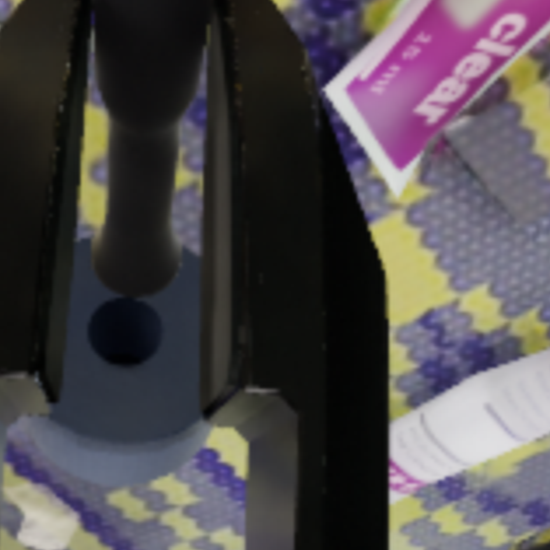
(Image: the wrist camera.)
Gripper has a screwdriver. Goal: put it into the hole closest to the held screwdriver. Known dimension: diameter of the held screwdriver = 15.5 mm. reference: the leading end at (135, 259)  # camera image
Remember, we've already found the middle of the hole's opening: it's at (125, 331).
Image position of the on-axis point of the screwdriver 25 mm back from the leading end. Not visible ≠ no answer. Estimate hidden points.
(141, 180)
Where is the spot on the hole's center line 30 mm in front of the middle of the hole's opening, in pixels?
(131, 266)
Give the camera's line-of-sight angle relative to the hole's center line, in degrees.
24°
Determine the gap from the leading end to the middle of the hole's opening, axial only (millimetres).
41.4 mm
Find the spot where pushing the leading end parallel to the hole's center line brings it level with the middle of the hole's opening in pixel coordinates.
(127, 350)
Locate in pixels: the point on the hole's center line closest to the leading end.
(133, 236)
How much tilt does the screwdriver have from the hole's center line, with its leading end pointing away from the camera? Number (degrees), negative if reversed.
0
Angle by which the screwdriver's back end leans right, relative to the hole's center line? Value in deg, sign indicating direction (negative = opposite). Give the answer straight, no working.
-1
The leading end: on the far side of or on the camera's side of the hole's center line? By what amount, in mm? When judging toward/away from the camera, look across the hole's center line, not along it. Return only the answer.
Camera's side, 4.4 mm
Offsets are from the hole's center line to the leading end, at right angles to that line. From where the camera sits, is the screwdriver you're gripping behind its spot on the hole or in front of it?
In front
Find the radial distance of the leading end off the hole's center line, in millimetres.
4.5 mm
